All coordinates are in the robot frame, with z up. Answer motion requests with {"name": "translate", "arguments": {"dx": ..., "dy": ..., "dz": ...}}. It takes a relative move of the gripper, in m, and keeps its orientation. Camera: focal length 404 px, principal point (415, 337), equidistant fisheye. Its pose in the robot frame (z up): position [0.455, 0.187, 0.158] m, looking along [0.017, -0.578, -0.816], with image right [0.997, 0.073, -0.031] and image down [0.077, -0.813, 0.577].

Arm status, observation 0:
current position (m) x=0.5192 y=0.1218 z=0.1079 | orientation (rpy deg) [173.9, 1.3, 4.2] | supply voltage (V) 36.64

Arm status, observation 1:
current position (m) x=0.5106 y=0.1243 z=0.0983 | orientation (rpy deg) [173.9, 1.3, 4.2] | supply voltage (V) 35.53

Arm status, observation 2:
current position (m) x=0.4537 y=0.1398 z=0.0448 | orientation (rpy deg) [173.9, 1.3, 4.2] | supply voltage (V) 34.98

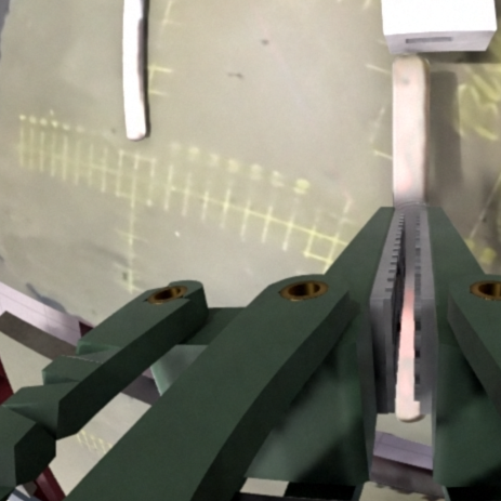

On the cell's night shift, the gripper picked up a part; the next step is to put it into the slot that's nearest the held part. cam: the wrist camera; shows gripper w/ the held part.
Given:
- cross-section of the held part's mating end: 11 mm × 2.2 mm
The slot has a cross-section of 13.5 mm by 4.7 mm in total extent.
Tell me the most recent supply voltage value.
34.98 V
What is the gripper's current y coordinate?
0.1398 m
